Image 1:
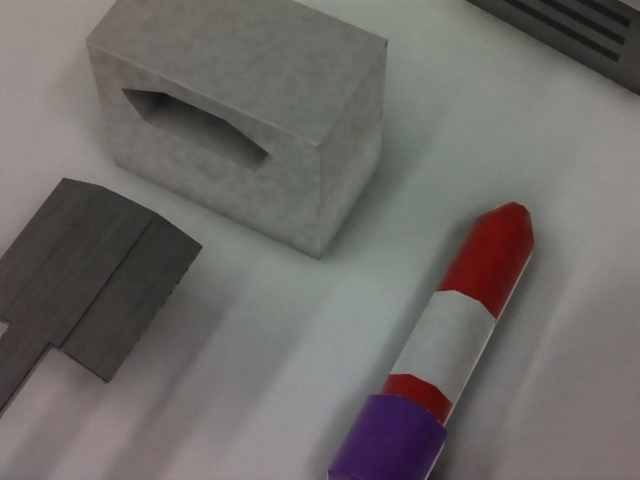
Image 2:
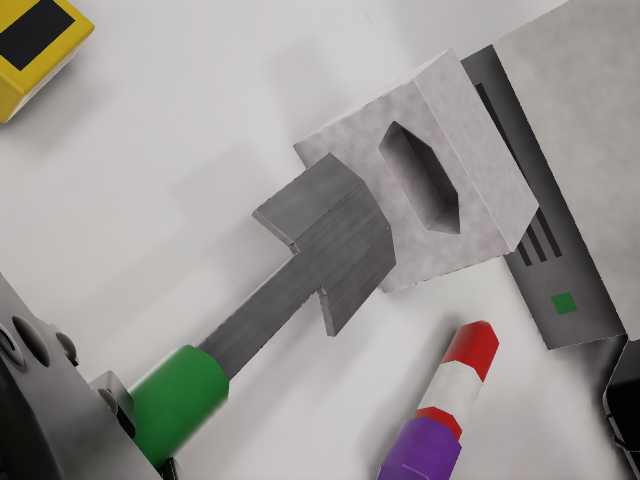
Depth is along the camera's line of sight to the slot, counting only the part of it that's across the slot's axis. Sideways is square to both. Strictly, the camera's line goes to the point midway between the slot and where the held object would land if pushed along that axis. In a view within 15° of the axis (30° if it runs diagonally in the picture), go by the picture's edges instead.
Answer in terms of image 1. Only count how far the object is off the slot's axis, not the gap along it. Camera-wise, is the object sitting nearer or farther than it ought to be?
farther
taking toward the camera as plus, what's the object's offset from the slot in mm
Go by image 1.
-11 mm
